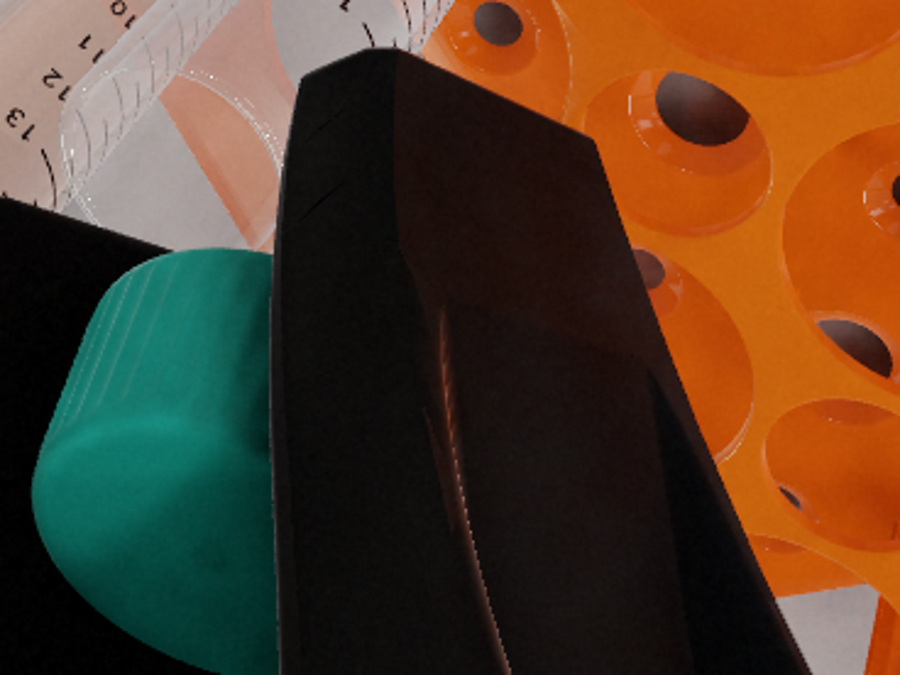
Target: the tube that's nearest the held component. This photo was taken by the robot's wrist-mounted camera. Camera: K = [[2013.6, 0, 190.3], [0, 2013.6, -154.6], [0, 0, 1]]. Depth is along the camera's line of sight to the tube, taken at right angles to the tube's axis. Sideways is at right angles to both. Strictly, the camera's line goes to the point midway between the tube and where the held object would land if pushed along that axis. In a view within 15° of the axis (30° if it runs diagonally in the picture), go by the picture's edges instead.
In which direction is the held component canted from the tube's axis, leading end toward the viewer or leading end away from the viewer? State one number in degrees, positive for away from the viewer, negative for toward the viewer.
-5
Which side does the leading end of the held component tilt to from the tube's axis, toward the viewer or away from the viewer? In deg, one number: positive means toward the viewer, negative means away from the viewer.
5
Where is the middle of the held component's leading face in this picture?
x=274, y=391
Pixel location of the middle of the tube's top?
x=173, y=171
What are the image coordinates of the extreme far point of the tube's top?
x=120, y=251
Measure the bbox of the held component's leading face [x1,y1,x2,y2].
[91, 244, 466, 527]
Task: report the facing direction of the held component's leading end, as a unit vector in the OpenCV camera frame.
[0.32, -0.53, 0.78]
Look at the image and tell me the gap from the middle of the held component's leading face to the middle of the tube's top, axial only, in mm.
15
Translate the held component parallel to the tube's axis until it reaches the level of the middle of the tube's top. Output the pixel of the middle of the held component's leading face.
x=370, y=238
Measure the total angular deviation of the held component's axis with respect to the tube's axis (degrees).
10
